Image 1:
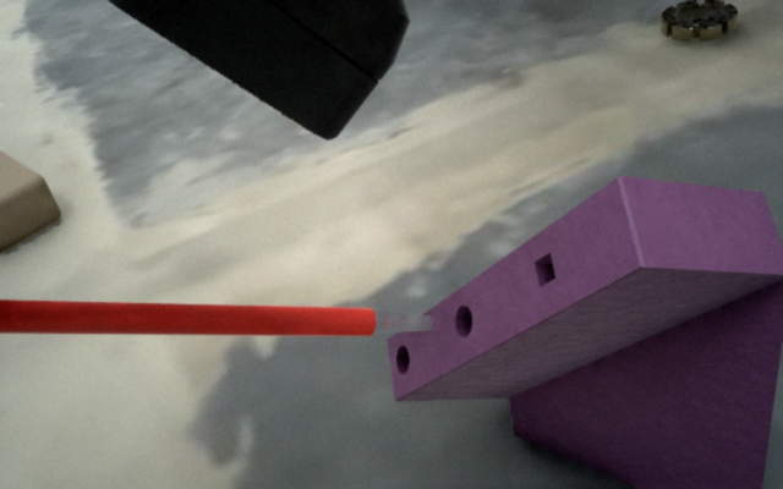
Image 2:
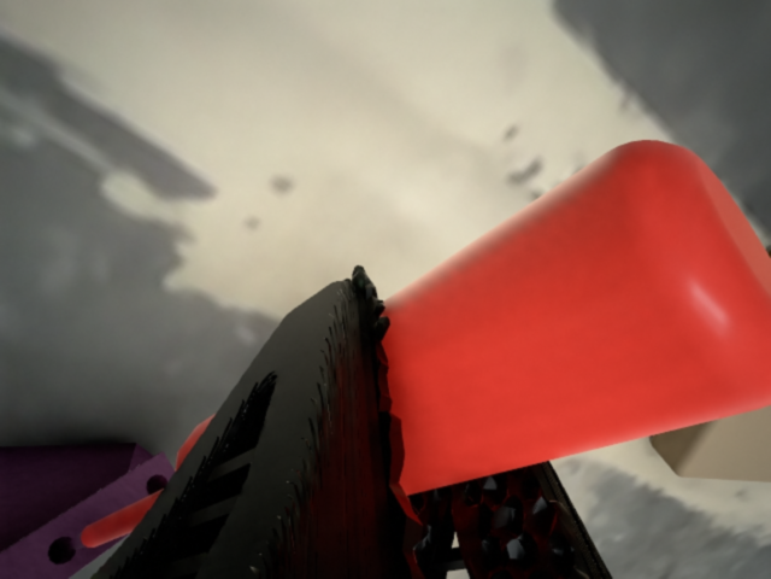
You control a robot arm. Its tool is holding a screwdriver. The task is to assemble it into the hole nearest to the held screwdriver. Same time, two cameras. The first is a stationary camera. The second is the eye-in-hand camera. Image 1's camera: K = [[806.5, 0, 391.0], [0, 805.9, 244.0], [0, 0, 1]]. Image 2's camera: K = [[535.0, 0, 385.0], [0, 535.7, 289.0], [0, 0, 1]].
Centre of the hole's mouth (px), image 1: (463, 321)
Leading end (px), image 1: (429, 323)
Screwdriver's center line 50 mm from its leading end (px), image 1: (199, 319)
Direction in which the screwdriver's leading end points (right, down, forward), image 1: [0.91, 0.05, 0.42]
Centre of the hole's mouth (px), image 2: (62, 550)
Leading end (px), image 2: (76, 542)
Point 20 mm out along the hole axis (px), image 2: (82, 540)
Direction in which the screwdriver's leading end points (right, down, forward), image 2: [-0.67, 0.43, 0.61]
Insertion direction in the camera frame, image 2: [-0.65, 0.43, 0.63]
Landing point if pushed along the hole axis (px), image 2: (68, 546)
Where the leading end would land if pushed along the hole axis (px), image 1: (459, 323)
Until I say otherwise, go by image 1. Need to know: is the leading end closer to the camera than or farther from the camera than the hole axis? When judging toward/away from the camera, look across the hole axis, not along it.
Farther
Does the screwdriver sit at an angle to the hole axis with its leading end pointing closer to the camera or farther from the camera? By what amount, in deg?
Closer, 1.3 degrees
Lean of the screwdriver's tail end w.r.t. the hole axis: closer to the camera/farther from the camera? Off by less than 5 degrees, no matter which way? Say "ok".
ok
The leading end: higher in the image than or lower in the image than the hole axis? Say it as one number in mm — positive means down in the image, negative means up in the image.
0
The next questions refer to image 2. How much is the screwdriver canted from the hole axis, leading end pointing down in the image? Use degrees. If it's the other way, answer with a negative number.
0.4
